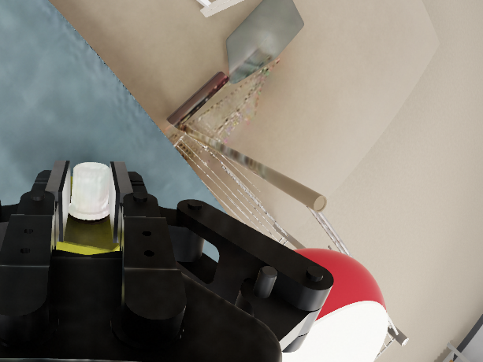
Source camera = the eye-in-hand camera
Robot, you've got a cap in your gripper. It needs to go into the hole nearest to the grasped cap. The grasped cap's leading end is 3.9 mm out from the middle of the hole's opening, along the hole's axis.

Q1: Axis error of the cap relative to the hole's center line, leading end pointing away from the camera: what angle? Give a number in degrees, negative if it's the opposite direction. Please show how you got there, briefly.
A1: If it were straight, the cap would be seen about 51° from end-on
It's seen about 66° from end-on
Its tail end leans 66 - 51 = 15° farther from the camera, so its leading end points closer to the camera
Answer: -15

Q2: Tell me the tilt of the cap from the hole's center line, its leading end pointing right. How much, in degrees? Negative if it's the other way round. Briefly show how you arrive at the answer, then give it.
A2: Leading end at (89, 212)
20 mm back along its center line: (90, 171)
If it were straight, that would be at (94, 176)
The difference has a component of 5.0 px left
At about 2.24 px/mm, that's 5.0 / 2.24 = 2.2 mm
Its tail end leans asin(2.2 / 20) = 6° that way, so its leading end points right
Answer: 6

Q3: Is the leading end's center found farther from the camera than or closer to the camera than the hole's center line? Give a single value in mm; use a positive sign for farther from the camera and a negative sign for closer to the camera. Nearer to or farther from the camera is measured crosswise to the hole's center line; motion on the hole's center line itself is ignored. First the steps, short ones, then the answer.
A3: Leading end at (89, 212), hole at (88, 208)
Gap along the axis ≈ 3.9 mm
Pushed straight in, it lands at (88, 218)
Its miss has a component of 9.6 px closer to the camera
Scale that way ≈ 1.28 px/mm
Offset = 9.6 / 1.28 = 7.5 mm
Answer: -7.5
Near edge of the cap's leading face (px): (87, 221)
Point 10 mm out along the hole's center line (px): (90, 192)
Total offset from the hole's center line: 7.6 mm
